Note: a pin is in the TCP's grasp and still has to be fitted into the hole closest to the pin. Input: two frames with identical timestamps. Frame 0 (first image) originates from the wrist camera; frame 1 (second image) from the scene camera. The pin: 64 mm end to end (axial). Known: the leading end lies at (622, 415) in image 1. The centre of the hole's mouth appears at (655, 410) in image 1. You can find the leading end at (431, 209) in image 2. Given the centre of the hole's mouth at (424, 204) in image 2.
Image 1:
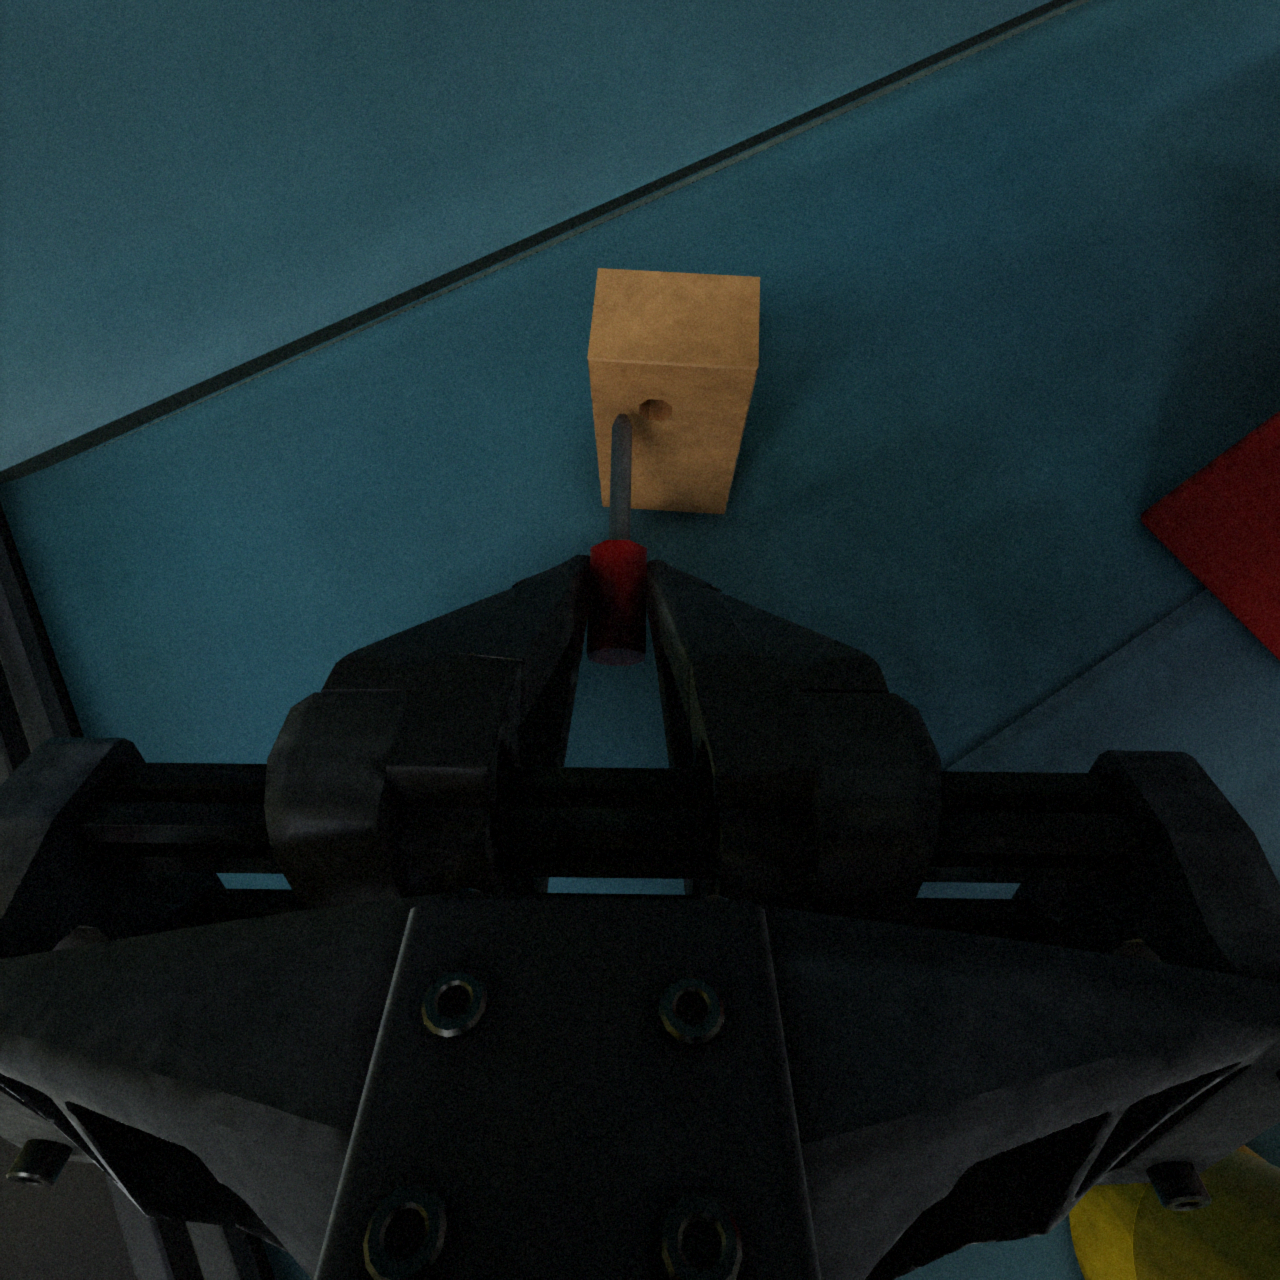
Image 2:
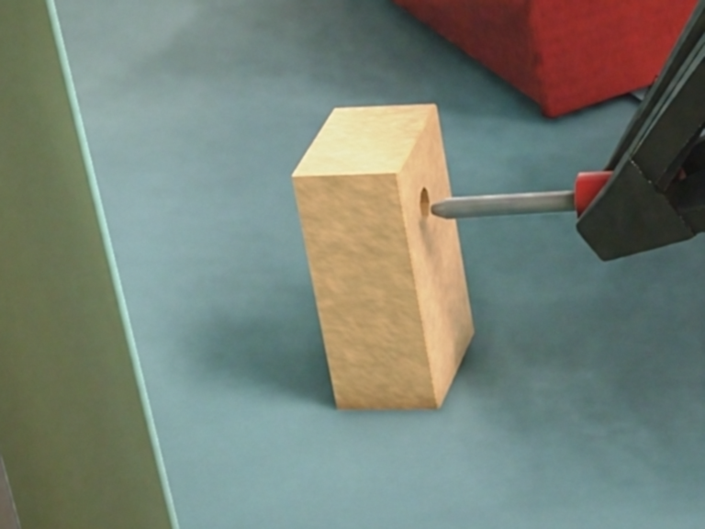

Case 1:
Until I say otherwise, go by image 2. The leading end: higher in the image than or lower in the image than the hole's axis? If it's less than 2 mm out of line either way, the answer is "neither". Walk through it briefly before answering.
Leading end at (431, 209), hole at (424, 204)
Gap along the axis ≈ 4.1 mm
Pushed straight in, it lands at (415, 210)
Its miss has a component of 5.9 px down in the image
Scale that way ≈ 3.94 px/mm
Offset = 5.9 / 3.94 = 1.5 mm
Final answer: neither
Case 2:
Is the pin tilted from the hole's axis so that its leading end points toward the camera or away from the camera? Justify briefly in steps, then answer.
Leading end at (431, 209)
30 mm back along its center line: (548, 203)
If it were straight, that would be at (546, 206)
The difference has a component of 1.5 px away from the camera
At about 0.96 px/mm, that's 1.5 / 0.96 = 1.6 mm
Its rear end leans asin(1.6 / 30) = 3° that way, so its leading end points toward the camera
Final answer: Toward
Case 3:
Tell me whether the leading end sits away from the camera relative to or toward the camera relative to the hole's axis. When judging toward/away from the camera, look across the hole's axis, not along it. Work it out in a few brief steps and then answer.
Image 2: leading end at (431, 209), hole at (424, 204)
Image 1: leading end at (622, 415), hole at (655, 410)
Let g be the gap along the axis, d the offset away from image 2's camera, and s the offset downward in image 2
s ≈ 1.5 mm
In image 2 it looks 1.6 mm out along the axis: 0.96 g + 0.28 d = 1.6
In image 1 it looks -8.2 mm across the axis (right is positive): 0.91 d - 0.42 s = -8.2
Solving: g = 4.1 mm, d = -8.3 mm
Final answer: Toward
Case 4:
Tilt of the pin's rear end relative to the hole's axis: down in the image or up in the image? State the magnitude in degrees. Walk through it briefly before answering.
Leading end at (431, 209)
30 mm back along its center line: (548, 203)
If it were straight, that would be at (546, 206)
The difference has a component of 3.1 px up in the image
At about 4.02 px/mm, that's 3.1 / 4.02 = 0.8 mm
Its rear end leans asin(0.8 / 30) = 2° that way, so its leading end points down in the image
Final answer: Up, 2°
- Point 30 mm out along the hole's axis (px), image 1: (647, 513)
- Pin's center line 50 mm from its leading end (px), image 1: (617, 599)
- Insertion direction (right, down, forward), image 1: [0.07, -0.94, 0.33]
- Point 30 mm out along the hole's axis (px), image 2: (538, 200)
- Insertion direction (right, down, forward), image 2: [-0.95, 0.02, 0.31]
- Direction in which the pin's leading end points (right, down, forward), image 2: [-0.96, 0.05, 0.26]
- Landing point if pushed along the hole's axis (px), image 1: (623, 402)
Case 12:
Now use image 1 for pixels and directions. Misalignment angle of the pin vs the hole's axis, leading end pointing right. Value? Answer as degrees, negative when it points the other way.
-3
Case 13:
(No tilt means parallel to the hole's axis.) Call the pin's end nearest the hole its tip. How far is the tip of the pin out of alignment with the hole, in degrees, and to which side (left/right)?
3 degrees, left
